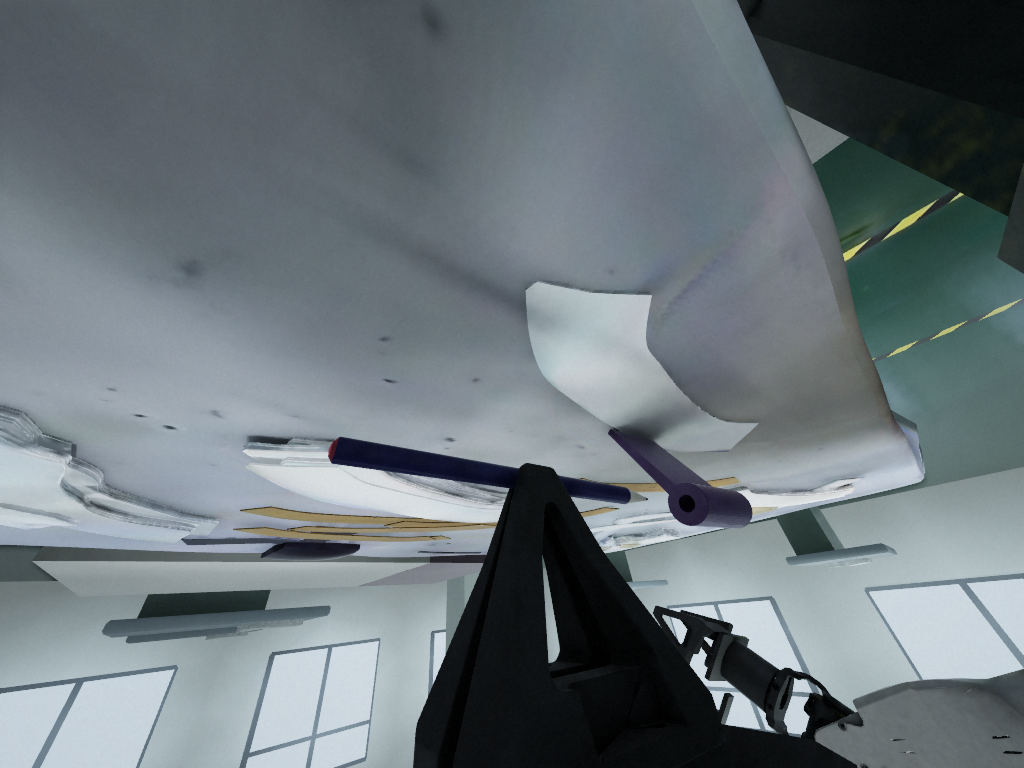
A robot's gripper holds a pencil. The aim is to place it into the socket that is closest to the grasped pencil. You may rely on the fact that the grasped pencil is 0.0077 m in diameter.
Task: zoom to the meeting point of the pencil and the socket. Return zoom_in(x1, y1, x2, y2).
zoom_in(600, 440, 720, 560)
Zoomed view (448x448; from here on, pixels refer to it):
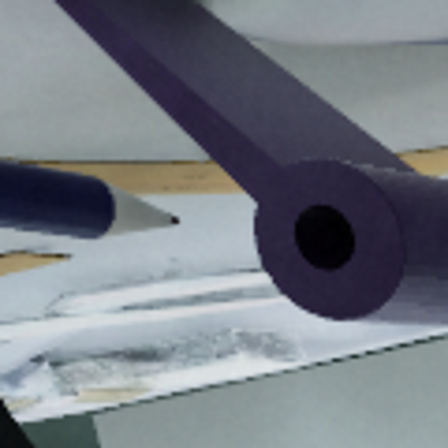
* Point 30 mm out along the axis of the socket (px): (189, 221)
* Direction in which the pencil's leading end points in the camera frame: [0.84, 0.27, 0.48]
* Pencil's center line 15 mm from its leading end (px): (103, 209)
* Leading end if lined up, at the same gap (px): (194, 222)
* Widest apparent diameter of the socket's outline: 68 px
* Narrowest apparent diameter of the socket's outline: 57 px
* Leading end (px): (179, 221)
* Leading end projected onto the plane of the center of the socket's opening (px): (308, 236)
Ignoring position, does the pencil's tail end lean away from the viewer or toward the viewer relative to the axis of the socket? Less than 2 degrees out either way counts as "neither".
neither
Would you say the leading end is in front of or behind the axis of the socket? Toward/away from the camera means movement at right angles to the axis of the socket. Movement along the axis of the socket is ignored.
Behind
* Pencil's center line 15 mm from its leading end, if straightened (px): (102, 212)
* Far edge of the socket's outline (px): (293, 233)
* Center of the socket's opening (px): (323, 237)
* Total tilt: 2 degrees
